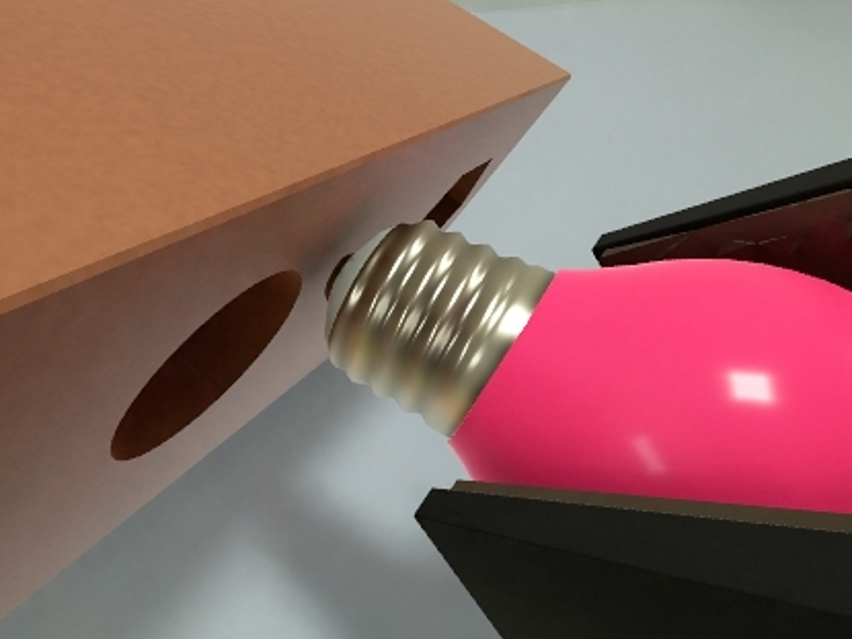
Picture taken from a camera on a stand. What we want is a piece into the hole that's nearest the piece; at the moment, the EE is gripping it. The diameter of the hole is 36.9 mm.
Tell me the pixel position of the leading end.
(334, 274)

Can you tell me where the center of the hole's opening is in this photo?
(211, 370)

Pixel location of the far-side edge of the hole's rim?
(240, 377)

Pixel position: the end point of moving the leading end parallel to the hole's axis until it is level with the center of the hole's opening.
(324, 265)

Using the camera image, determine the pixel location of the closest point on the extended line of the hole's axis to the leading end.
(221, 379)

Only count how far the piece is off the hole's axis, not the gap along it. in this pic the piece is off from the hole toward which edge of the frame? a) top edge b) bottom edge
a

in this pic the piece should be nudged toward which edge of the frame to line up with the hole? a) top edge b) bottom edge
b

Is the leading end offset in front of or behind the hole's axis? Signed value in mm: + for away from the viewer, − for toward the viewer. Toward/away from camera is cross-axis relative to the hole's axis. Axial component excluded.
6.6

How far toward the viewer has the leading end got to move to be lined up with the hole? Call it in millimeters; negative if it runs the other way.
6.6

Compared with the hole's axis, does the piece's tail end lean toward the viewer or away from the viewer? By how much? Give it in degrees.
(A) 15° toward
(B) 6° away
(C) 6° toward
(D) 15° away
C

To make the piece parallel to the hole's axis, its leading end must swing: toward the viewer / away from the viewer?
Toward

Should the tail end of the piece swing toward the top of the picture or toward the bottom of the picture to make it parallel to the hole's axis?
Down

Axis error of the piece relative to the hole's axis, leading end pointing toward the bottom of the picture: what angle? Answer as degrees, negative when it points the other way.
12
